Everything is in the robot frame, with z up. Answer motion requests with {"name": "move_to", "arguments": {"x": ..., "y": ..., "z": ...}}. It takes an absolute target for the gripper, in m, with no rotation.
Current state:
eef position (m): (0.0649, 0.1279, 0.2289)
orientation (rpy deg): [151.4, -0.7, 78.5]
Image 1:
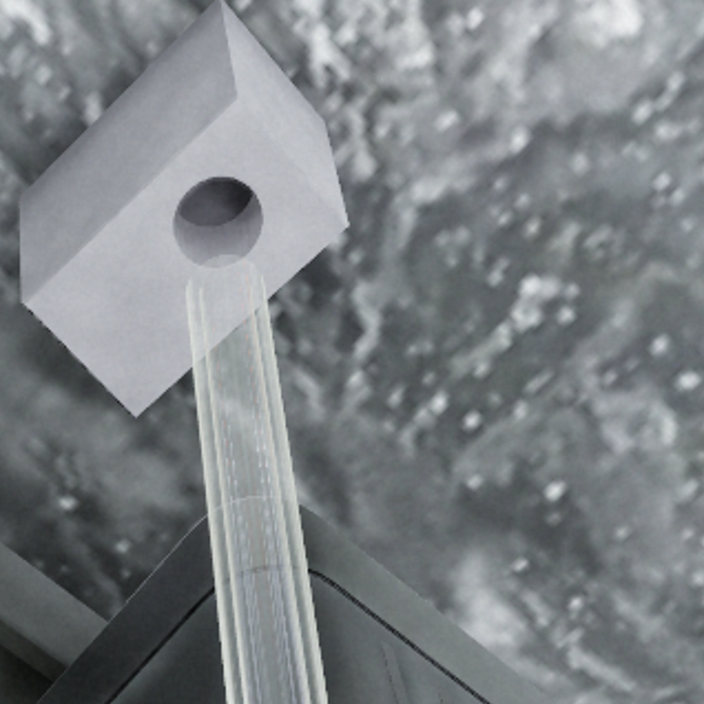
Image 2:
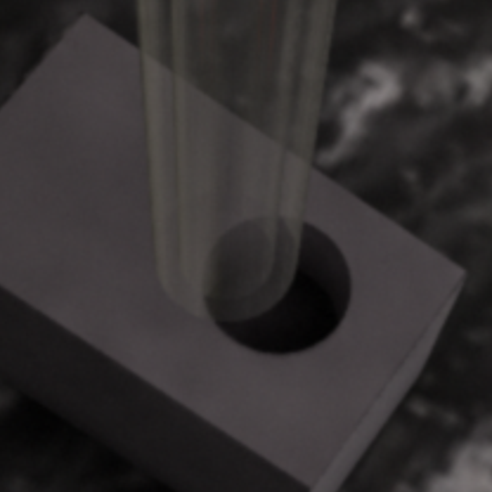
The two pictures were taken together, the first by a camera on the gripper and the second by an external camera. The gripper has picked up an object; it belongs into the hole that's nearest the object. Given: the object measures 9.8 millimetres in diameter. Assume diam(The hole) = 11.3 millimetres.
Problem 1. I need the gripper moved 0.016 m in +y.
{"name": "move_to", "arguments": {"x": 0.0649, "y": 0.1439, "z": 0.2289}}
